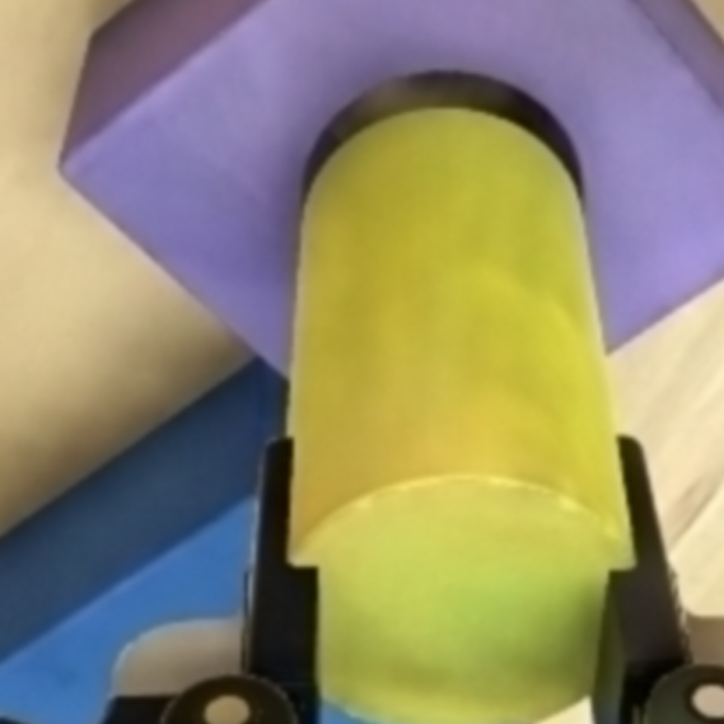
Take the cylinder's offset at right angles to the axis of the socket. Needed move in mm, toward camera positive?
1.8 mm
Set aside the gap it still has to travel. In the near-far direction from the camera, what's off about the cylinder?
It's too far from the camera.
